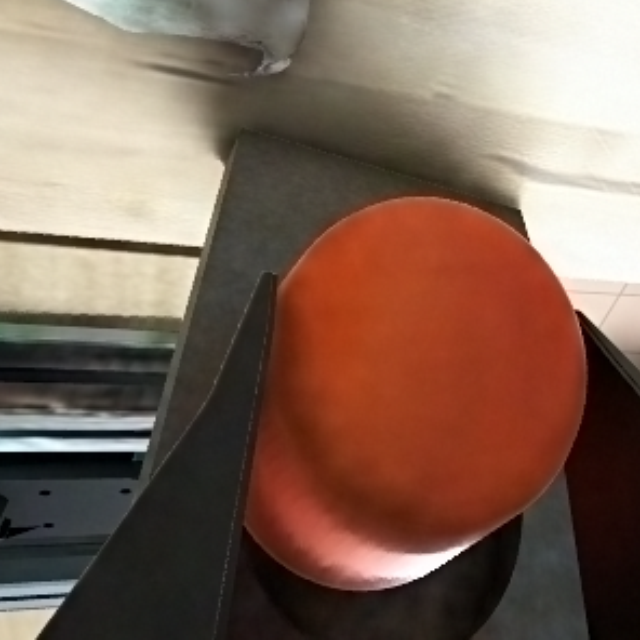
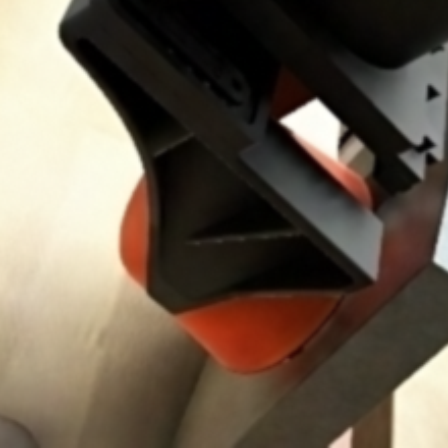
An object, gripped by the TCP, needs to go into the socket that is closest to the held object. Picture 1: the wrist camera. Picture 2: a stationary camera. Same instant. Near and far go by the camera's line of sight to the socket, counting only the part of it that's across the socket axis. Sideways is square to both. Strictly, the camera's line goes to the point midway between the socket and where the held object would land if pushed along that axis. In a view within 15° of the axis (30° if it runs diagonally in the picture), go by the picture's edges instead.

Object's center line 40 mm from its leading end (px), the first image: [421, 336]
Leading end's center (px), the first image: [375, 397]
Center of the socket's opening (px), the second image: [339, 254]
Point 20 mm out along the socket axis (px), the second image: [288, 221]
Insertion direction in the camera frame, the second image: [0.82, 0.55, 0.16]
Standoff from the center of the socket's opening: 11.4 mm
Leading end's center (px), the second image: [291, 268]
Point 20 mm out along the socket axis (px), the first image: [425, 417]
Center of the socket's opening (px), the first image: [389, 459]

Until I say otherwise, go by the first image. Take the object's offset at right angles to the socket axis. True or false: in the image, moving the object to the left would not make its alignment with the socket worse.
False

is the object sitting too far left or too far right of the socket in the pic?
too far left

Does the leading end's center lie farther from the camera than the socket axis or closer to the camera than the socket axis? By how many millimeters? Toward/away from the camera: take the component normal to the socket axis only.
Farther, 0.8 mm

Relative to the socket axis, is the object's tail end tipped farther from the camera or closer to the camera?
Closer

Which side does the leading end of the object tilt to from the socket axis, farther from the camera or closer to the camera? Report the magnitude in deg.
Farther, 17.1°
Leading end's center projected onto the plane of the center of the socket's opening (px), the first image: [357, 421]
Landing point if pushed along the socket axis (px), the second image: [320, 286]

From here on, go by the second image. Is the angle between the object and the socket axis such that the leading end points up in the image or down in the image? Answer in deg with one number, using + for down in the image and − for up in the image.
+2.4

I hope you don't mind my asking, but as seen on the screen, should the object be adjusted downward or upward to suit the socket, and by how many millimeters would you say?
Upward, 12.0 mm

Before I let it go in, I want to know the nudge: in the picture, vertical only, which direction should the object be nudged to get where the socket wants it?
Up
